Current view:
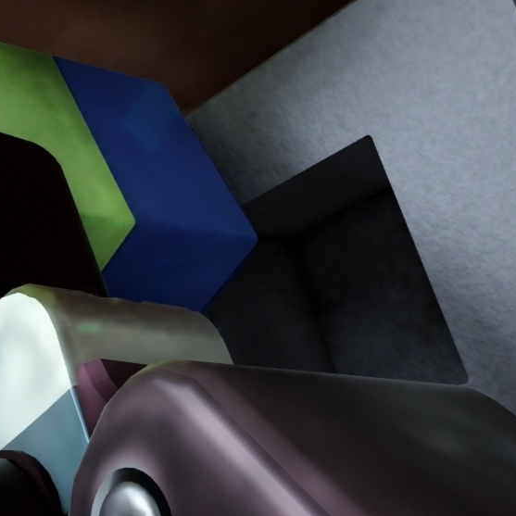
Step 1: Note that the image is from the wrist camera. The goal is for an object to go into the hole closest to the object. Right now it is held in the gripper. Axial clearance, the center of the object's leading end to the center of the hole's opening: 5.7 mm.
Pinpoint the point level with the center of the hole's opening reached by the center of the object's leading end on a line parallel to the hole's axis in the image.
(198, 239)
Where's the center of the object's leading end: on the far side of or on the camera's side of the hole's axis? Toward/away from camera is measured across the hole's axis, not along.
far side
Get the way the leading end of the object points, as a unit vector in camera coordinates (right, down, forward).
[0.82, 0.12, 0.56]
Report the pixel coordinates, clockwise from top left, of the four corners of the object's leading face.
(184, 112), (265, 242), (160, 367), (99, 236)
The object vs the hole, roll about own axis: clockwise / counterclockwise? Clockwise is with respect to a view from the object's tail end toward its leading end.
counterclockwise
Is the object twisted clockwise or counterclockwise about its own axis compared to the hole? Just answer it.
counterclockwise
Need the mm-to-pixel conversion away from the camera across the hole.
6.4
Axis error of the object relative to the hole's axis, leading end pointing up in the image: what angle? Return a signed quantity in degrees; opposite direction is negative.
-5
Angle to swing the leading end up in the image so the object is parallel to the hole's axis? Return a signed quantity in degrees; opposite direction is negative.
5
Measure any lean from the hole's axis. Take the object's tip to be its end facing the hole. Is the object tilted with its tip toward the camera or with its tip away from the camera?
It's tilted 8° with its tip toward the camera.
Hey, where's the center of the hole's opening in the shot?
(311, 298)
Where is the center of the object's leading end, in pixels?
(172, 239)
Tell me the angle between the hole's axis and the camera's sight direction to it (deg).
34
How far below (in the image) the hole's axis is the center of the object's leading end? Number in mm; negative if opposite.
-8.5
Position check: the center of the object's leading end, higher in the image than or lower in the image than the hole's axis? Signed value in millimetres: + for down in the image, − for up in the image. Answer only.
-8.5
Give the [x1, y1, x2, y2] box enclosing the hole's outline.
[190, 133, 470, 449]
